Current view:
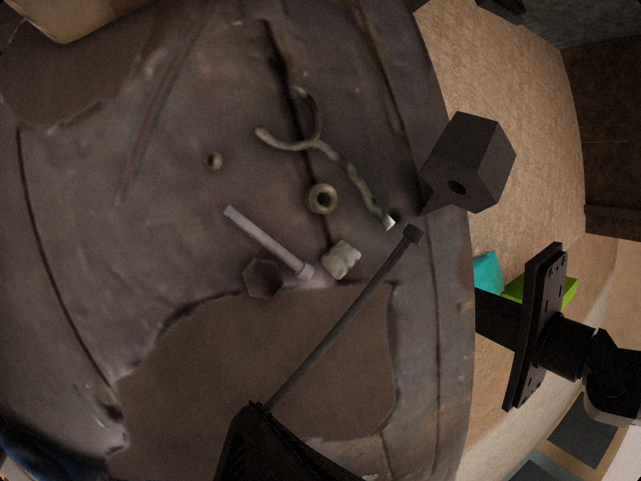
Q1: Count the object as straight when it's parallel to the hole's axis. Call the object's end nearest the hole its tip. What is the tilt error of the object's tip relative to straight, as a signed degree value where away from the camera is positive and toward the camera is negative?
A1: -5.2°
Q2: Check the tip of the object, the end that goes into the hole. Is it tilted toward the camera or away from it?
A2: Toward the camera
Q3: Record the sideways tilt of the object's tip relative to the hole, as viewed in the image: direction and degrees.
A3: Right, 4.2°
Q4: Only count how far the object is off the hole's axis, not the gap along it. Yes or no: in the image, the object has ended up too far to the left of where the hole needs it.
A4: Yes
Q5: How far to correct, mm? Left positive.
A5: -5.9 mm
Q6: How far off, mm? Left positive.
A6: 5.9 mm
